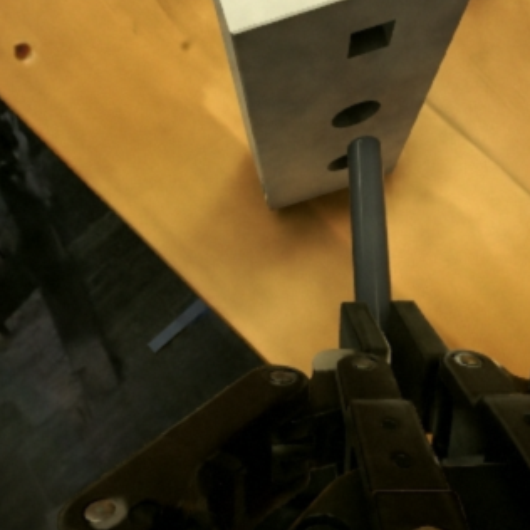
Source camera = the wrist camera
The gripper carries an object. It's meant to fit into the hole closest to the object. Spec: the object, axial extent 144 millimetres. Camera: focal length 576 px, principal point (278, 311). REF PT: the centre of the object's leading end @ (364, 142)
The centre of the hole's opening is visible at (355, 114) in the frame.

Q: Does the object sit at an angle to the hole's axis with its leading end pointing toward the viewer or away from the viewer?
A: Away

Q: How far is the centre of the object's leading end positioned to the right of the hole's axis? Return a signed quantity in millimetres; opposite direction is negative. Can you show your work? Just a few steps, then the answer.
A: Leading end at (364, 142), hole at (355, 114)
Gap along the axis ≈ 11.3 mm
Pushed straight in, it lands at (353, 110)
Its miss has a component of 0.8 px to the left
Scale that way ≈ 3.08 px/mm
Offset = 0.8 / 3.08 = 0.3 mm
Answer: -0.3

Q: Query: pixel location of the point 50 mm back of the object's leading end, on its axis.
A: (373, 287)

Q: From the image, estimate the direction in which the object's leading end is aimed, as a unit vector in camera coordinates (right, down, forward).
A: [-0.02, -0.97, 0.25]

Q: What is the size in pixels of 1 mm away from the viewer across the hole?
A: 1.1

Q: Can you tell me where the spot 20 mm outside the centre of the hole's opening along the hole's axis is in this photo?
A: (374, 169)
